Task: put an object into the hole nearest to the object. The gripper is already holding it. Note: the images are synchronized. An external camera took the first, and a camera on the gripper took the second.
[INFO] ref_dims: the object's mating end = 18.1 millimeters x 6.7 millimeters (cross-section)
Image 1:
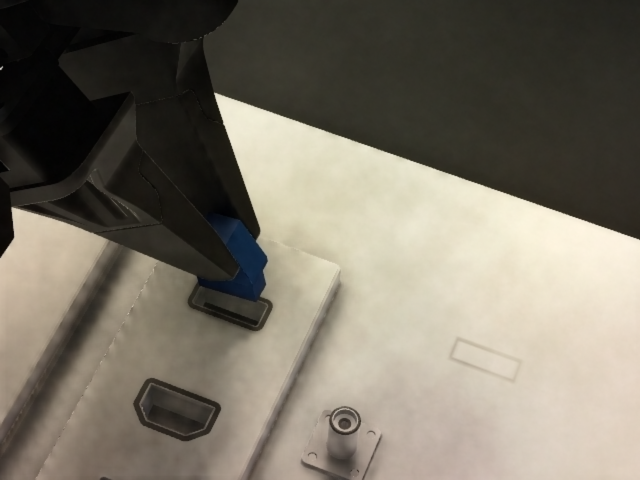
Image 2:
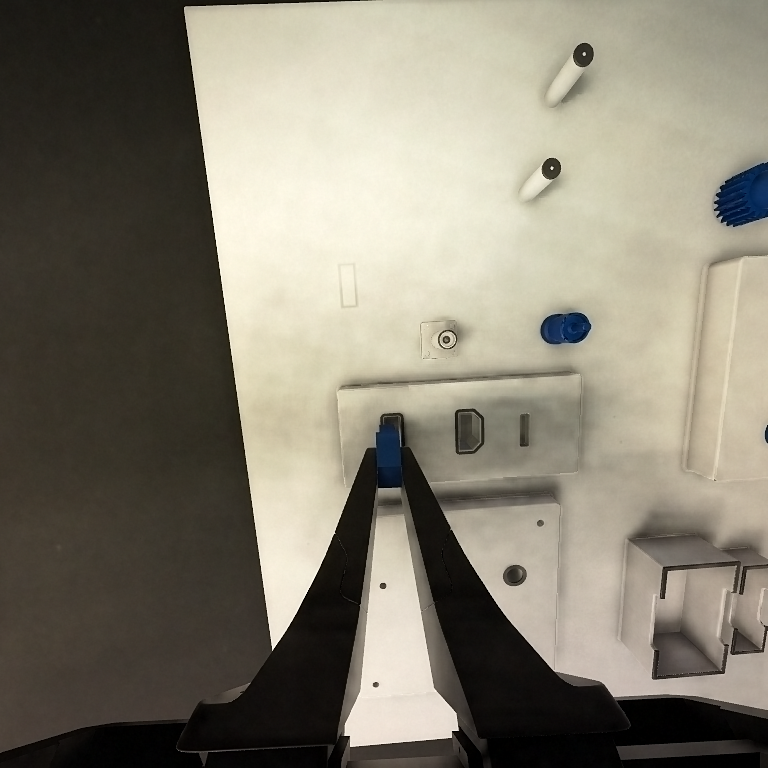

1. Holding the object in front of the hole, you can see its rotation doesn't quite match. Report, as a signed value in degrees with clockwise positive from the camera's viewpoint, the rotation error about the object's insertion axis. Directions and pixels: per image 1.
+2 degrees
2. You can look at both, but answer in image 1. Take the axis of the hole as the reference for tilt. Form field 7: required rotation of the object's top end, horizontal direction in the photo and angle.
Right, 9°
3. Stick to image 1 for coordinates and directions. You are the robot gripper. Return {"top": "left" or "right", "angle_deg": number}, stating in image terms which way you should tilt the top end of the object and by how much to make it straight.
{"top": "right", "angle_deg": 9}
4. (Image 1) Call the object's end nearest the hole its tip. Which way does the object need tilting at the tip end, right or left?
Left
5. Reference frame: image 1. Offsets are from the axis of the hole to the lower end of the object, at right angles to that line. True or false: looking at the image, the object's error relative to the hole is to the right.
True
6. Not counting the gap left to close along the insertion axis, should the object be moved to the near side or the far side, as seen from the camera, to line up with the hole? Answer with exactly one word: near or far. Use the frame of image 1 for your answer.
near
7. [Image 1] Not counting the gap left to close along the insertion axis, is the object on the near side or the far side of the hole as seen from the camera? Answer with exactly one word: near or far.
far
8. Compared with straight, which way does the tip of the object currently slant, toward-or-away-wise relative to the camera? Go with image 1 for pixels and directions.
Toward the camera
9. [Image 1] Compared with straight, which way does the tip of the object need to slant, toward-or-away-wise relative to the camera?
Away from the camera
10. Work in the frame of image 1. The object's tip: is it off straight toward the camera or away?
Toward, by 5°.
